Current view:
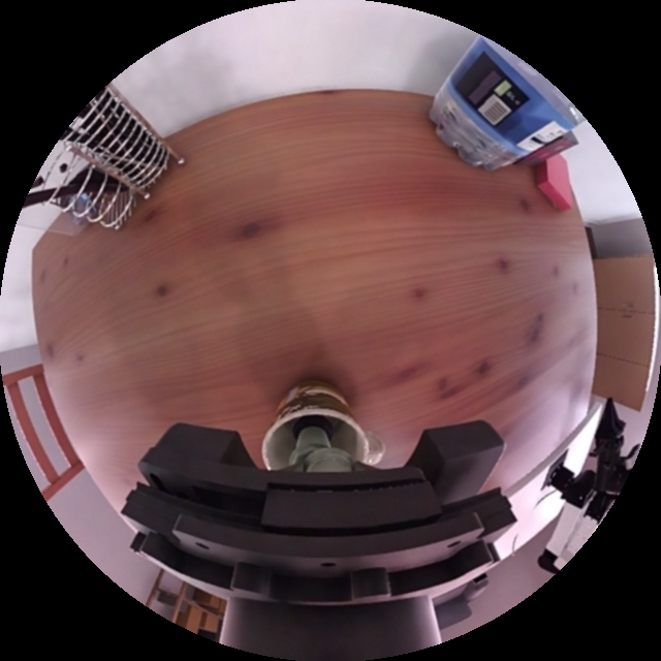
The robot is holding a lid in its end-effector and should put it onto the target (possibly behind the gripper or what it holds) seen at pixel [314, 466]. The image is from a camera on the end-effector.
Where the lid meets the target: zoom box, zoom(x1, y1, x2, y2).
zoom(260, 400, 390, 530)
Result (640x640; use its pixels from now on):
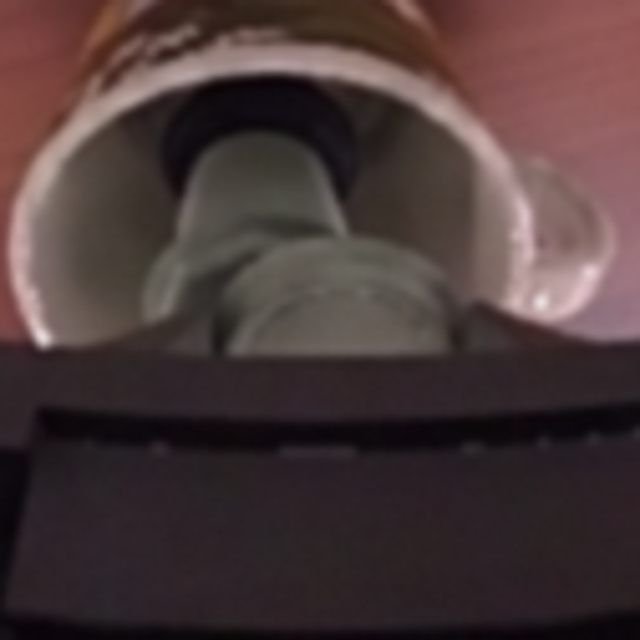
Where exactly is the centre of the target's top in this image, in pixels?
(265, 326)
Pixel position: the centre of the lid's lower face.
(340, 345)
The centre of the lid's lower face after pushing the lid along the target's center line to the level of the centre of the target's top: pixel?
(335, 311)
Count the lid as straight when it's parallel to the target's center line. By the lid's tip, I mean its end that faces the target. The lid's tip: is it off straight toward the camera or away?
Away, by 9°.
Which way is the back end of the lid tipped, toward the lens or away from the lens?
Toward the lens
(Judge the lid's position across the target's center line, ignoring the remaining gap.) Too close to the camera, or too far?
Too close.
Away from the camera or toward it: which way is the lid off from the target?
toward
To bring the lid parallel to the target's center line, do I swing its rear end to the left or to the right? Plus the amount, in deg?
4 degrees right
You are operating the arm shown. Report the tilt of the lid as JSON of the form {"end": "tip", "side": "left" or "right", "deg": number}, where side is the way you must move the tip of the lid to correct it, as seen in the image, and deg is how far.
{"end": "tip", "side": "left", "deg": 4}
